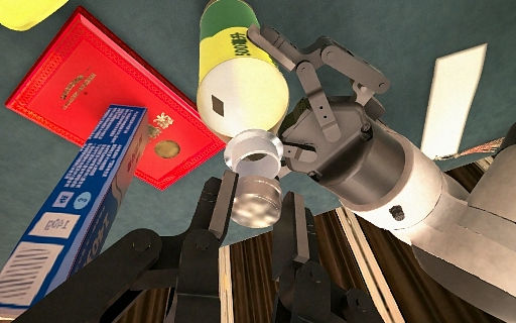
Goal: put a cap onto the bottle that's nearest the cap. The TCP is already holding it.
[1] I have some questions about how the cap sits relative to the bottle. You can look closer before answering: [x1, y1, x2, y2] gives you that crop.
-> [180, 120, 300, 240]
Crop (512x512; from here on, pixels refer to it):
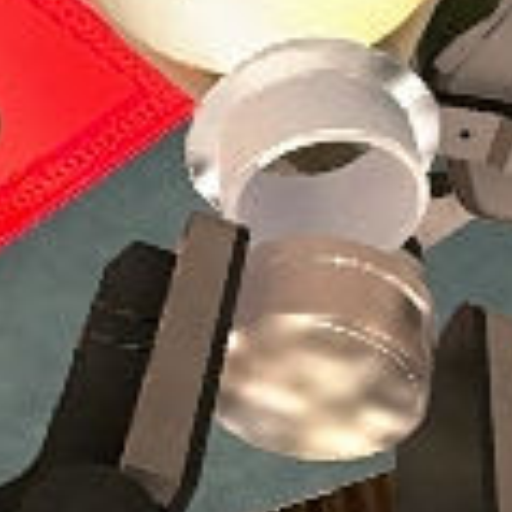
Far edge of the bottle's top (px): (338, 277)
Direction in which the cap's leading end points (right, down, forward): [0.09, -0.67, 0.74]
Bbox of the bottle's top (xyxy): [223, 130, 431, 279]
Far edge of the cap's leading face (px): (334, 386)
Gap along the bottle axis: 5.4 mm
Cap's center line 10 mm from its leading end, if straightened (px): (333, 381)
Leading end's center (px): (322, 314)
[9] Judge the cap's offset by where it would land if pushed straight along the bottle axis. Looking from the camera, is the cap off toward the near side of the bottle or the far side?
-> Far side
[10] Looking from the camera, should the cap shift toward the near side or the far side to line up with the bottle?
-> Near side
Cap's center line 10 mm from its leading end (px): (313, 379)
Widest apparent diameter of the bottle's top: 210 px
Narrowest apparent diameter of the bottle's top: 145 px
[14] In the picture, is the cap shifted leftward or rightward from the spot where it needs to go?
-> It's shifted leftward.
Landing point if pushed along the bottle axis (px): (316, 281)
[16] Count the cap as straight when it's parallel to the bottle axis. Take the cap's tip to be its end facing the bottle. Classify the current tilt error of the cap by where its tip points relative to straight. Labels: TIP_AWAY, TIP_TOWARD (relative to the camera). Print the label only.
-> TIP_AWAY
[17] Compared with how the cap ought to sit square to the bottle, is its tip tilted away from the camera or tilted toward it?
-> Away from the camera
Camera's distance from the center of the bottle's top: 13.6 cm
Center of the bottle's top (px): (327, 209)
